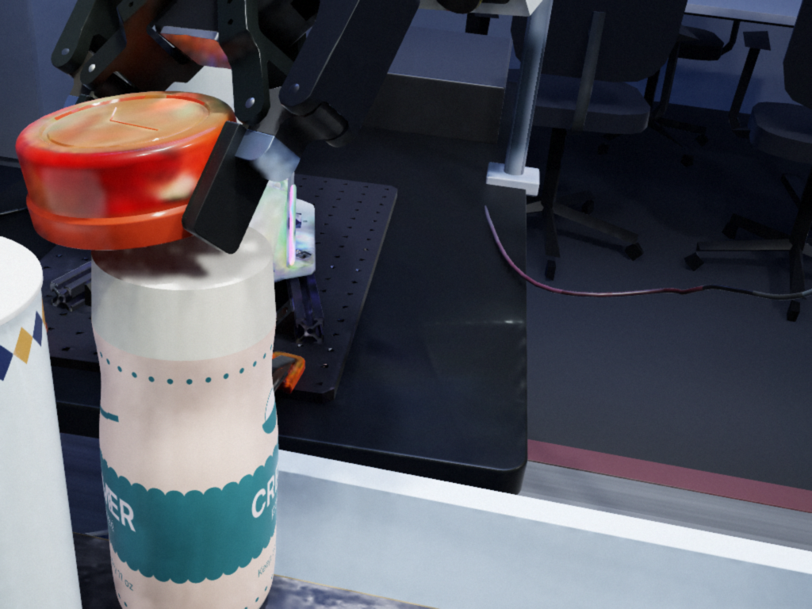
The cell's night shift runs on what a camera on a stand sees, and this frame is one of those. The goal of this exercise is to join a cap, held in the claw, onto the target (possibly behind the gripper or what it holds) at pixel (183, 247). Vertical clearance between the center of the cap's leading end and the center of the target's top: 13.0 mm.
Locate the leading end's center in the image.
[146, 203]
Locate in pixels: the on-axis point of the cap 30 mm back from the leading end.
[127, 121]
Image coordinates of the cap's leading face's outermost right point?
[253, 187]
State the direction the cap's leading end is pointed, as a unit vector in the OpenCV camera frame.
[0.05, 0.87, 0.50]
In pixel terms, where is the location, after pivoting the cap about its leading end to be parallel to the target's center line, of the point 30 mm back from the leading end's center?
[141, 120]
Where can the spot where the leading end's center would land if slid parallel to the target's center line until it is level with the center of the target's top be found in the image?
[148, 236]
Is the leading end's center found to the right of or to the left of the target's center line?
Left
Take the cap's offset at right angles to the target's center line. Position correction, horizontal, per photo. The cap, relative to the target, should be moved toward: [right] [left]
Right
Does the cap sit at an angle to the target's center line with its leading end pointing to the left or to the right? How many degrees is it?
Right, 8°
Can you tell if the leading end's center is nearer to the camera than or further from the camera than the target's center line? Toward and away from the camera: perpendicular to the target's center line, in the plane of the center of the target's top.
Further
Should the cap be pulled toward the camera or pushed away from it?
pulled
